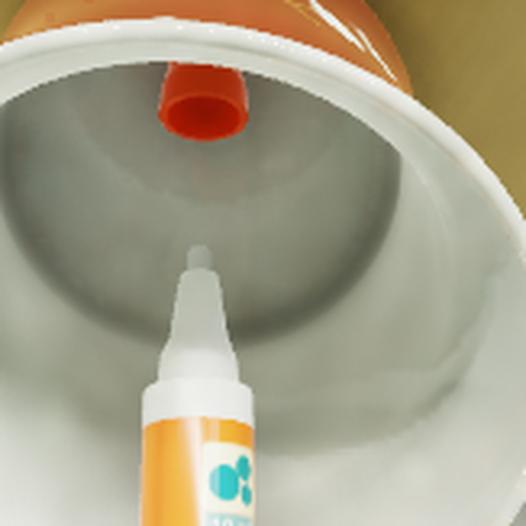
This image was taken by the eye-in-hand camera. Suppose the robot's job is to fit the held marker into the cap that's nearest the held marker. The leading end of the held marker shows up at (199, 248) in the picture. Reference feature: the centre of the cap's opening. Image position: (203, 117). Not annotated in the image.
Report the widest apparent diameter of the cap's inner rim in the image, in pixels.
74 px

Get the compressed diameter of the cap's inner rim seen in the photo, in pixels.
40 px

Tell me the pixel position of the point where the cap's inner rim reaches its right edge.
(241, 118)

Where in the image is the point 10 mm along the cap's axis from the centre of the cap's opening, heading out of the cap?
(202, 168)

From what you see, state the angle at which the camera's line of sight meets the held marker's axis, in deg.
64°

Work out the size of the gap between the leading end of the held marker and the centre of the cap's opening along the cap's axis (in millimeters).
23.5 mm

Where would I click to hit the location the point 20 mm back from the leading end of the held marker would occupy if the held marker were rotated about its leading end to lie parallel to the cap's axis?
(197, 365)

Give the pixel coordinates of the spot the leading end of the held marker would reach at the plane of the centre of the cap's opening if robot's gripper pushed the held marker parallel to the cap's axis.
(201, 124)

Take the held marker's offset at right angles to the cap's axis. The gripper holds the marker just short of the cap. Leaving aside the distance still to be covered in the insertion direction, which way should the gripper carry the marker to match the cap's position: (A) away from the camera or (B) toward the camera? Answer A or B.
B

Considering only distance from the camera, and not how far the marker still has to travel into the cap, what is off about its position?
It is too far from the camera
